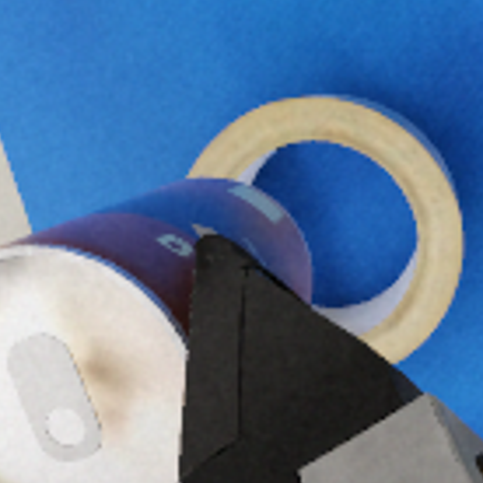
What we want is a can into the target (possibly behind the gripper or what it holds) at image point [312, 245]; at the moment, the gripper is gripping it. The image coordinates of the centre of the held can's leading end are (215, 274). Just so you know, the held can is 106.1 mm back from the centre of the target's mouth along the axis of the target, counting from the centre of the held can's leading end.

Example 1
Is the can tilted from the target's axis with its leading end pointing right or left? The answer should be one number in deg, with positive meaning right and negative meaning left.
1
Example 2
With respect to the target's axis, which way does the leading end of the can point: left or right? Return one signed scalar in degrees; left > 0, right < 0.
-1
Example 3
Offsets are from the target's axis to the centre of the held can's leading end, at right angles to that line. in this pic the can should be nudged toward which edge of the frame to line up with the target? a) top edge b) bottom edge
b
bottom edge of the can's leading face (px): (214, 366)
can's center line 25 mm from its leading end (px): (188, 296)
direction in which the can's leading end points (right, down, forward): [0.29, 0.02, 0.96]
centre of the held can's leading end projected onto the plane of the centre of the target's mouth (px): (285, 210)
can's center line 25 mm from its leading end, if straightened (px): (189, 297)
